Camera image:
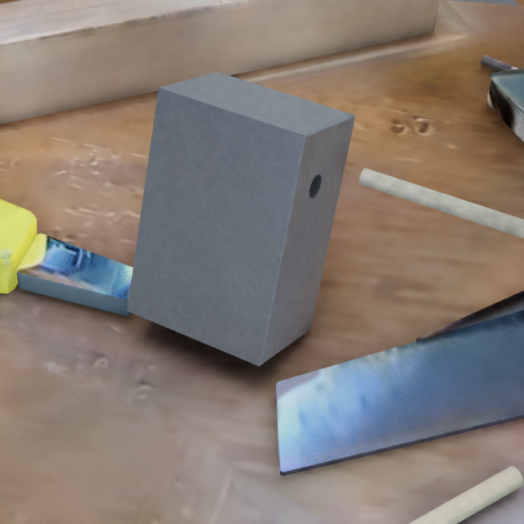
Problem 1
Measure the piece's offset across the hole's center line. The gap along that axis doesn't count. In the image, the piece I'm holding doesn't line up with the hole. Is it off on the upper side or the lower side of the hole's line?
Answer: upper
